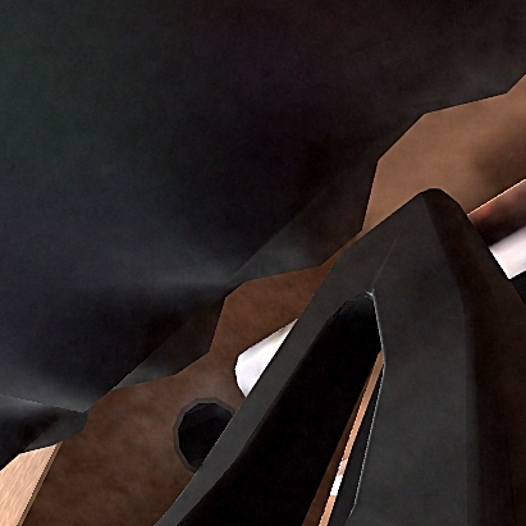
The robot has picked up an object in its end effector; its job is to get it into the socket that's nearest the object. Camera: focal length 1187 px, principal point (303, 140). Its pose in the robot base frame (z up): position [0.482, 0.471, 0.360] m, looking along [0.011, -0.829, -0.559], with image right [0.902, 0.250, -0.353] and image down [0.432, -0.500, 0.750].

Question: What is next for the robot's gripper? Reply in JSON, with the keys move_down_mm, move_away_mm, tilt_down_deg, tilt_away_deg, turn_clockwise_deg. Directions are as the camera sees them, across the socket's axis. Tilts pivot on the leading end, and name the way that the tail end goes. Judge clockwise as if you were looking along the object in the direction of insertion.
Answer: {"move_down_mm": 3.9, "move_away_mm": -5.2, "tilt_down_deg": 5, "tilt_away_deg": -14, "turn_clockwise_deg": 0}
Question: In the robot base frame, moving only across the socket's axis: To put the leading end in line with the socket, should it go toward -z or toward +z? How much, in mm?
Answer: +z, 6.5 mm
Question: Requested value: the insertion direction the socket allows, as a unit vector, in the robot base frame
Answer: [-0.28, -0.96, 0.00]
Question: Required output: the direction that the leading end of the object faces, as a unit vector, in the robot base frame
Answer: [-0.36, -0.90, 0.25]
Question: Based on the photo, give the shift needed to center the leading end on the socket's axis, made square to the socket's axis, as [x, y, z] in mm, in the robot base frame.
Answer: [-0.4, 0.1, 6.5]
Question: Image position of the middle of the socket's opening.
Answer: (209, 437)
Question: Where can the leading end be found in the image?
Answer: (255, 381)
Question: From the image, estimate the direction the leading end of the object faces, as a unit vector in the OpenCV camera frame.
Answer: [-0.64, 0.48, 0.61]
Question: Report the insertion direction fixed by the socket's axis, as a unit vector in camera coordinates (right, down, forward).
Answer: [-0.49, 0.36, 0.79]
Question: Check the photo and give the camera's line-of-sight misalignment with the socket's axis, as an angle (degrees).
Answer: 27°
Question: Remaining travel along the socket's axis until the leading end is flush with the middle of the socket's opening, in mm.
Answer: 5.5 mm
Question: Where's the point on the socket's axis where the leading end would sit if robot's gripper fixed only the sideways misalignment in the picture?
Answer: (230, 429)
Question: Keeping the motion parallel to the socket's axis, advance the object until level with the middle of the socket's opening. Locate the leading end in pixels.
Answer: (234, 391)
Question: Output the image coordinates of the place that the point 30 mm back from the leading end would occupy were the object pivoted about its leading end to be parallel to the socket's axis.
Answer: (400, 319)
